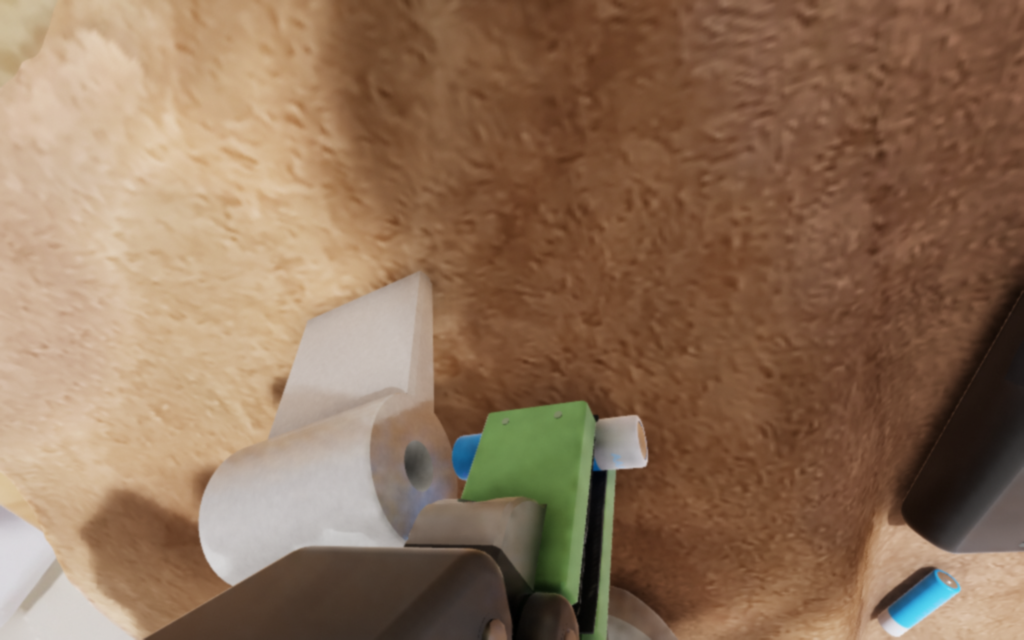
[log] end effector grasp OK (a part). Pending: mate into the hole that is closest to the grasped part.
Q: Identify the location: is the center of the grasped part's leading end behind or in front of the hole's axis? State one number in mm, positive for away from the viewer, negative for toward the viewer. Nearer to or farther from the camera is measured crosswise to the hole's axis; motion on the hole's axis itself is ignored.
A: 12

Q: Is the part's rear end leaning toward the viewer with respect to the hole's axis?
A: yes

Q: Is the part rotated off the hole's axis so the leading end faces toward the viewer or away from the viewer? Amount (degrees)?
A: away, 6 degrees

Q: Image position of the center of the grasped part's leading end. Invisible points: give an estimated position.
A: [459, 458]

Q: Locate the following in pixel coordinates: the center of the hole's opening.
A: [419, 465]

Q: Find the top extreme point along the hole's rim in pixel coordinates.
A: [413, 440]

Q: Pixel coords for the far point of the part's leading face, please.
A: [469, 455]

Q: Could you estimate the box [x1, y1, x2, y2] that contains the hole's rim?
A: [404, 440, 433, 491]

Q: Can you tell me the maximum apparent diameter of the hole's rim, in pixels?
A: 52 px

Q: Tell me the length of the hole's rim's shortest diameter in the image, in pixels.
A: 28 px

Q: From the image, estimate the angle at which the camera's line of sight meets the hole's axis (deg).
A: 58 degrees

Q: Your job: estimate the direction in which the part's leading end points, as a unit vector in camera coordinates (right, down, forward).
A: [-0.89, 0.21, 0.40]

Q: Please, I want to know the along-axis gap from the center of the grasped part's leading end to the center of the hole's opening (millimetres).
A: 4 mm

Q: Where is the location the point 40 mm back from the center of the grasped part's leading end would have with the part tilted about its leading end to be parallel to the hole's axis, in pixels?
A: [616, 410]

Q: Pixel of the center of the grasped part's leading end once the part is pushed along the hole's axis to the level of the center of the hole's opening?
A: [446, 462]
